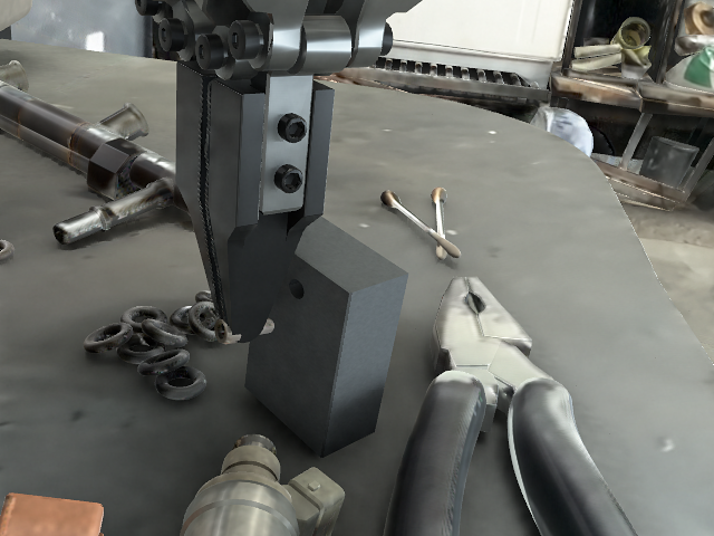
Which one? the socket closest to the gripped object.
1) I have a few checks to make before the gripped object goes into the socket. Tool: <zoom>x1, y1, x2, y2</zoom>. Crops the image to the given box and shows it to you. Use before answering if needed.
<zoom>180, 220, 410, 450</zoom>
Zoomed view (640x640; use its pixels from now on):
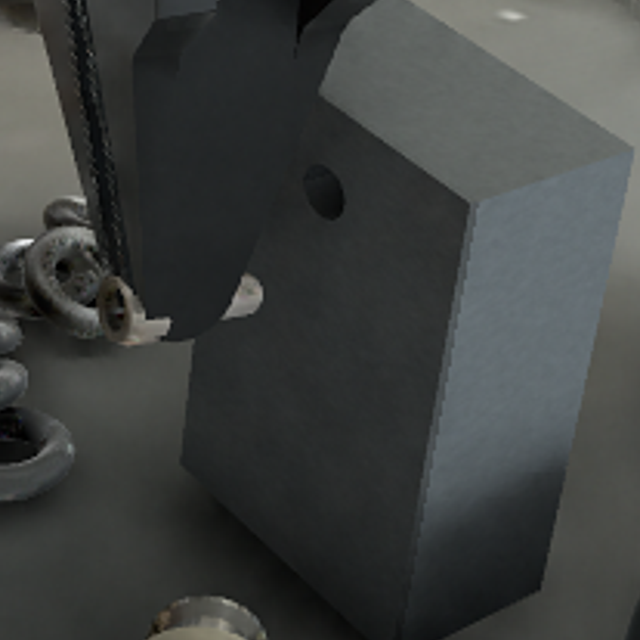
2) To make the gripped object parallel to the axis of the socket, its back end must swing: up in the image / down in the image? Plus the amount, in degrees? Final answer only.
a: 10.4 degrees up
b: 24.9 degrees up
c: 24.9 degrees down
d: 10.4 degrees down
d
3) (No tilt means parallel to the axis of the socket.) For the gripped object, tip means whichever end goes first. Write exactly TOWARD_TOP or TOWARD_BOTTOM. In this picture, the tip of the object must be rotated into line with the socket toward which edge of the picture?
TOWARD_TOP
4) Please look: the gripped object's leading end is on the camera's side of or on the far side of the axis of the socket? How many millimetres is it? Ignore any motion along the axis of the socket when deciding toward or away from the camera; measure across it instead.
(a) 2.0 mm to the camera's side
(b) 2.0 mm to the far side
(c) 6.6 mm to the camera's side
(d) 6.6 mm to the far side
c
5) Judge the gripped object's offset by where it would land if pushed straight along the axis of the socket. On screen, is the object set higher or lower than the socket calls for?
lower
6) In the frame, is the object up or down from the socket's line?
It's down from the line in the frame.
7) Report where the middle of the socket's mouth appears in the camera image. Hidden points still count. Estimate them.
[324, 192]
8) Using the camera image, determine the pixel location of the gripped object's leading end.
[253, 292]
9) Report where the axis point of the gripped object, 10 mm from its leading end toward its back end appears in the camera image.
[150, 304]
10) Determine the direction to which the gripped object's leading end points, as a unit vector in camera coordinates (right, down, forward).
[0.77, -0.05, 0.63]
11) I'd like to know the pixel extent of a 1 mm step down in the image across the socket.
11.1
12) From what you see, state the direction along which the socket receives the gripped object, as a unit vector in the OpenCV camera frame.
[0.73, -0.23, 0.64]
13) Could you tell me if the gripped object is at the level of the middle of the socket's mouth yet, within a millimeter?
no
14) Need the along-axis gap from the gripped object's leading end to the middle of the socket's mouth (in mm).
14.8
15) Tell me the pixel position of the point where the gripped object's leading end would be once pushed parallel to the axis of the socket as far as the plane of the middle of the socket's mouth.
[387, 246]
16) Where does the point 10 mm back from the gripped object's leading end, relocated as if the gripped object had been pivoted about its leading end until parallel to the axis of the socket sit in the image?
[155, 326]
